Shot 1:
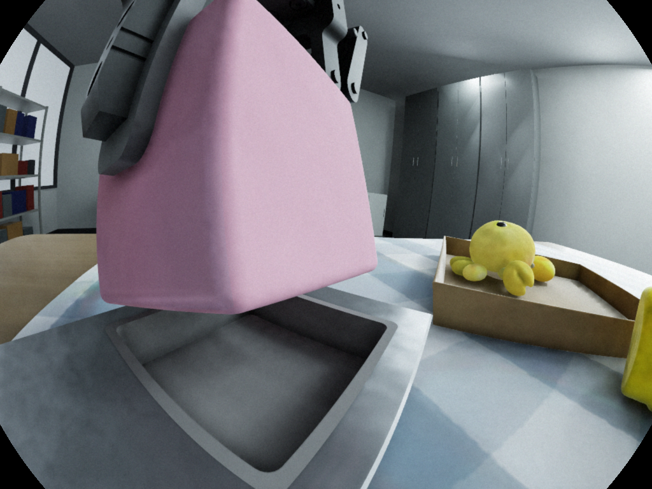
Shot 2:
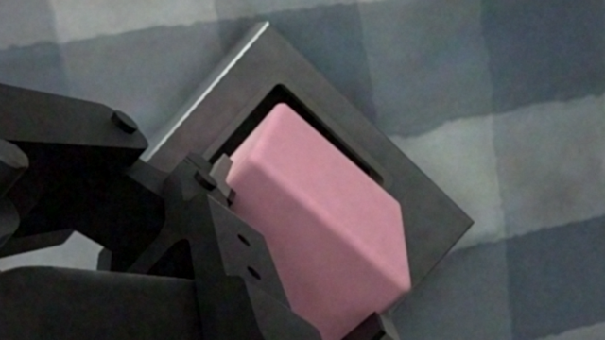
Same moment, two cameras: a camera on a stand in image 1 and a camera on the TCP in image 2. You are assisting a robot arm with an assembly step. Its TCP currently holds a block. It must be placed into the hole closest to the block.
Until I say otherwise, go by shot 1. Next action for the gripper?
Tilt the block's back end 7° right and 20° closer to the camera, pivoting on its leading end. Turn it 3° clockwise, as seen from its back end. Move the block 2.7 mm right. Then push it straight in.
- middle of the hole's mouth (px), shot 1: (252, 334)
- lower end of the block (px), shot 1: (239, 290)
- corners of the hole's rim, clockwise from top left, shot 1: (113, 327), (250, 279), (389, 324), (271, 478)
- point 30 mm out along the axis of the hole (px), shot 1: (254, 203)
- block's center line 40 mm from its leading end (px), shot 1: (228, 123)
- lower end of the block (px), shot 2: (290, 207)
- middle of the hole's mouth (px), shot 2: (283, 190)
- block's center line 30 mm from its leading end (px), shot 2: (277, 253)
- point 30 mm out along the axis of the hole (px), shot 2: (305, 215)
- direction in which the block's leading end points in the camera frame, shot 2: [0.10, -0.35, 0.93]
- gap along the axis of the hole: 11.2 mm
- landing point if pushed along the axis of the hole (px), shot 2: (283, 198)
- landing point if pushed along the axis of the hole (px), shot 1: (241, 334)
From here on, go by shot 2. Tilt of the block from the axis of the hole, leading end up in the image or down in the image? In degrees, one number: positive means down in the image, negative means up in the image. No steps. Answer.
-8
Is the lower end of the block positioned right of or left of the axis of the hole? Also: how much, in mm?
left, 0.1 mm
